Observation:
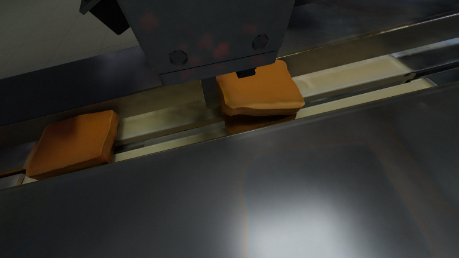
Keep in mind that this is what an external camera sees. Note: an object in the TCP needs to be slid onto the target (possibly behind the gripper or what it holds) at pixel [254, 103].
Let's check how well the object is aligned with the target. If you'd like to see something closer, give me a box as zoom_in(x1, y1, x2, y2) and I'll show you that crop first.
zoom_in(190, 30, 340, 180)
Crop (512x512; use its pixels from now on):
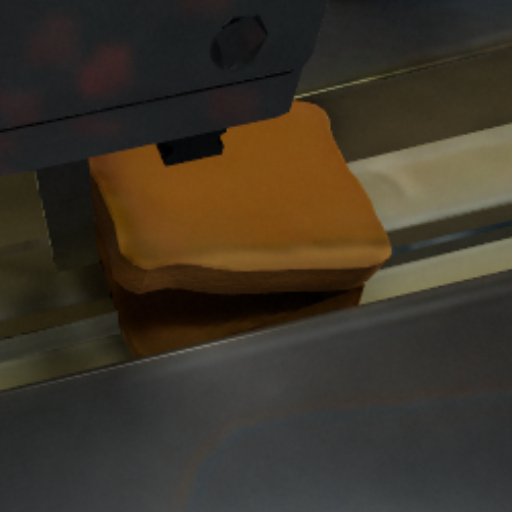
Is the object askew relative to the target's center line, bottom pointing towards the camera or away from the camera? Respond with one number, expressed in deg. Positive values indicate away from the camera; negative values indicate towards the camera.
+0.5
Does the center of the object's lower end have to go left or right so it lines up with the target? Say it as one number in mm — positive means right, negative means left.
+0.2
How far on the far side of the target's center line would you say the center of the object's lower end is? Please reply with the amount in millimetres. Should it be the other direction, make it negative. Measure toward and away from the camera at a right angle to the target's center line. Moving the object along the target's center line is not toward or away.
+3.6
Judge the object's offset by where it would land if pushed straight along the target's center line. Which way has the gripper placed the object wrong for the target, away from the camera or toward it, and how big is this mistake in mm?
Away from the camera, 3.6 mm.
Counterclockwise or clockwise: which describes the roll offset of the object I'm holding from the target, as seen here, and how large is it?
Clockwise, 5.1°.
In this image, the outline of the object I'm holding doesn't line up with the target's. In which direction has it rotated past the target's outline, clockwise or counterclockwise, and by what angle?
Clockwise, 5.1°.
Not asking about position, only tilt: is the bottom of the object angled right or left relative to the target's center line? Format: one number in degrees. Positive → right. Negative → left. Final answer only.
-19.1
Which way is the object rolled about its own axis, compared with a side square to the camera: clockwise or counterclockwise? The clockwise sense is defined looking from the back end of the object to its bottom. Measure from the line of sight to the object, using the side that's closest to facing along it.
Counterclockwise
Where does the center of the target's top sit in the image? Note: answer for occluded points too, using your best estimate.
[219, 252]
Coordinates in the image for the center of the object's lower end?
[218, 203]
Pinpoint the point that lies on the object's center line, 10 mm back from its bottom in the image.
[228, 180]
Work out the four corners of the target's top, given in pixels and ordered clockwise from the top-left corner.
[85, 221], [287, 159], [377, 288], [134, 365]
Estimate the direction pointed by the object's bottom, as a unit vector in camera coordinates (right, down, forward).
[-0.20, 0.52, 0.83]
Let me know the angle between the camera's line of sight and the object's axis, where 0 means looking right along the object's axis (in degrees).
48.8°
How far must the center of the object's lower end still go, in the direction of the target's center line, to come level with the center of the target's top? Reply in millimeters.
19.7 mm
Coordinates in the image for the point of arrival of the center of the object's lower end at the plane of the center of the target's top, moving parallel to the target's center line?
[218, 244]
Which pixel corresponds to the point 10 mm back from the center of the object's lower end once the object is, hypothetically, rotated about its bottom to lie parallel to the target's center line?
[217, 179]
